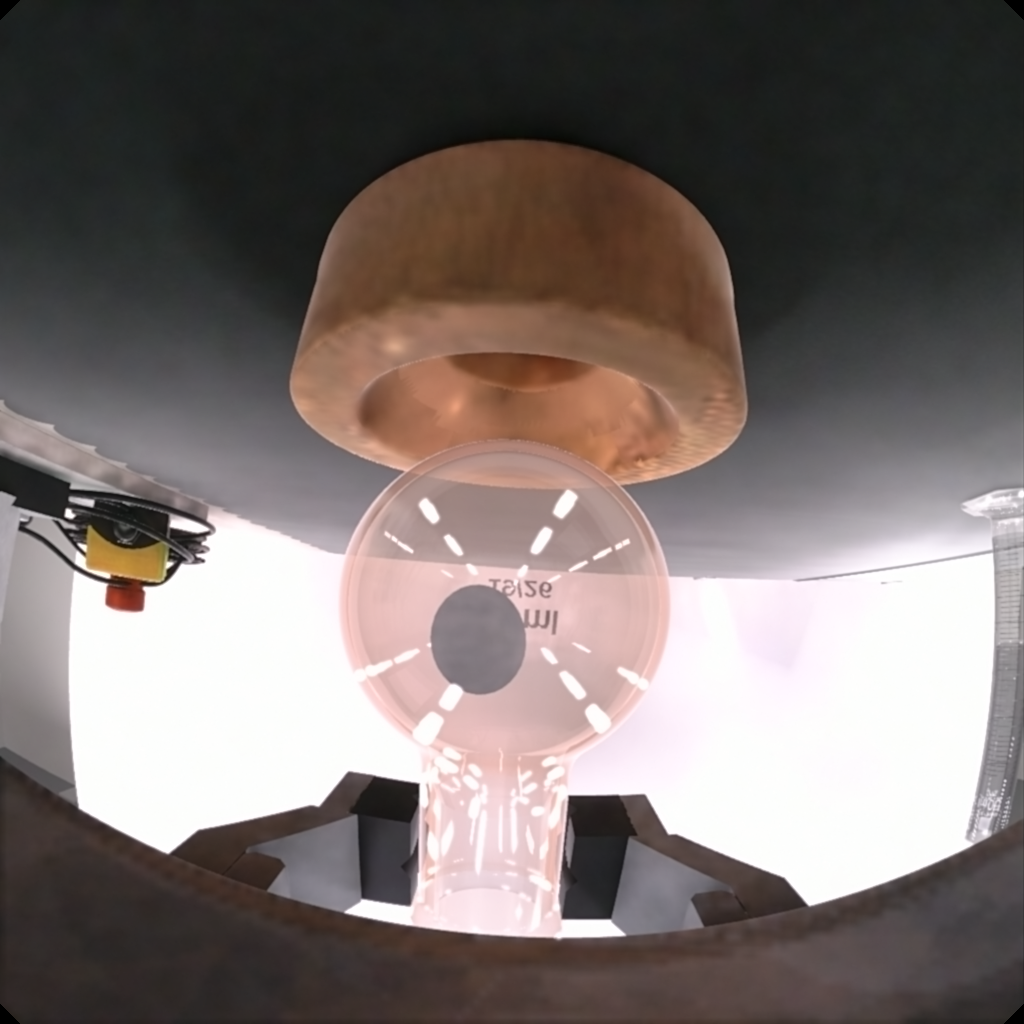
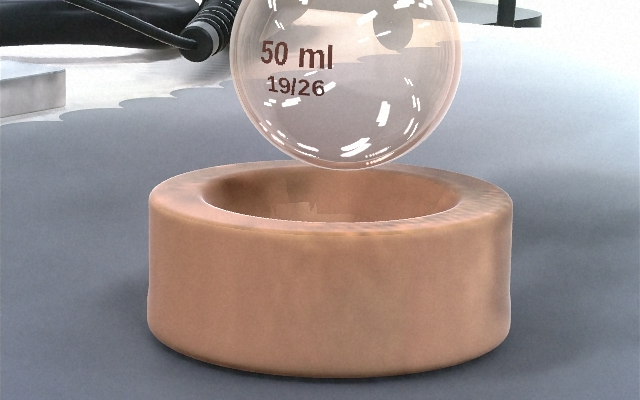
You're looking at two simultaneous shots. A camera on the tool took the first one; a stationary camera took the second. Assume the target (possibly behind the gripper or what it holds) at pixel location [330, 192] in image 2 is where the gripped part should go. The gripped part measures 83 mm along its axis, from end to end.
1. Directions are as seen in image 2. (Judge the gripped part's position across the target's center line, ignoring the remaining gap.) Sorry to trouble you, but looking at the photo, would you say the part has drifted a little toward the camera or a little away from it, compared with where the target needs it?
away
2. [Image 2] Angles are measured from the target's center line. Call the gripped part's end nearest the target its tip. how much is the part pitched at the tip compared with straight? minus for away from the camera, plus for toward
-2°
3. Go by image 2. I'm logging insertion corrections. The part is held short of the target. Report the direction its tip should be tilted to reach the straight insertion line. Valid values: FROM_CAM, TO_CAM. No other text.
TO_CAM
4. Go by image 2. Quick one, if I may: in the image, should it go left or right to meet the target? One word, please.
left
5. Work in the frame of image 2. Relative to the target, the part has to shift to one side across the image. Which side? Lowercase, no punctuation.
left
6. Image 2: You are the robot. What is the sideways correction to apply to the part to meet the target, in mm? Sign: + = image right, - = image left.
-3.0 mm
